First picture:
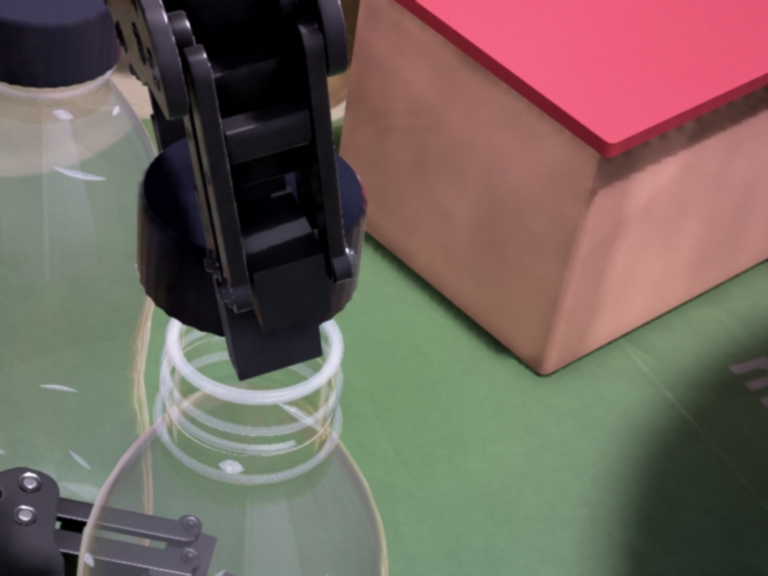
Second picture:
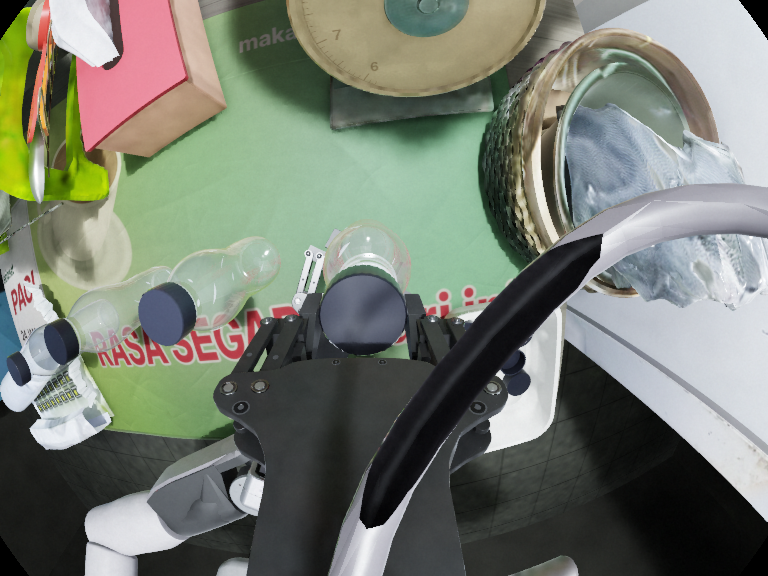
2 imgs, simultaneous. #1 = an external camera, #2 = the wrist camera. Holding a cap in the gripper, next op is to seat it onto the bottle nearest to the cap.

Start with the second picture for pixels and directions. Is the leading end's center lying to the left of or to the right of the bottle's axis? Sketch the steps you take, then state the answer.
Leading end at (363, 304), bottle at (367, 292)
Gap along the axis ≈ 15.7 mm
Pushed straight on, it lands at (363, 295)
Its miss has a component of 3.3 px to the left
Scale that way ≈ 1.84 px/mm
Offset = 3.3 / 1.84 = 1.8 mm
=> Left
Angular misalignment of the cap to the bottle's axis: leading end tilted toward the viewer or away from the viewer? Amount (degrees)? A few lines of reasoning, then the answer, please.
Leading end at (363, 304)
10 mm back along its center line: (363, 311)
If it were straight, that would be at (363, 310)
The difference has a component of 0.4 px away from the viewer
At about 2.03 px/mm, that's 0.4 / 2.03 = 0.2 mm
Its rear end leans asin(0.2 / 10) = 1° that way, so its leading end points toward the viewer
=> 1° toward
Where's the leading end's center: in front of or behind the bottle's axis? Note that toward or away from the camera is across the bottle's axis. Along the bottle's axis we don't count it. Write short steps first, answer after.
The second picture: leading end at (363, 304), bottle at (367, 292)
The first picture: leading end at (249, 266), bottle at (255, 336)
Let g be the gap along the axis, d the offset away from the second picture's camera, and s the offset to the right in the second picture
s ≈ -1.8 mm
In the second picture it looks 5.9 mm out along the axis: 0.27 g + 0.96 d + 0.02 s = 5.9
In the first picture it looks 12.5 mm out along the axis: 0.75 g - 0.2 d - 0.63 s = 12.5
Solving: g = 15.6 mm, d = 1.8 mm
=> Behind
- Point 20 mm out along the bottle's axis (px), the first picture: (262, 252)
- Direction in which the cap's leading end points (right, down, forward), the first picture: [-0.10, 0.77, 0.63]
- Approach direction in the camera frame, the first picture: [-0.12, 0.77, 0.63]
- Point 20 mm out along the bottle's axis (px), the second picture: (367, 303)
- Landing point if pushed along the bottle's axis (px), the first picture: (243, 331)
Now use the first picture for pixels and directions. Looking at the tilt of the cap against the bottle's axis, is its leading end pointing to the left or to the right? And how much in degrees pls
1° right
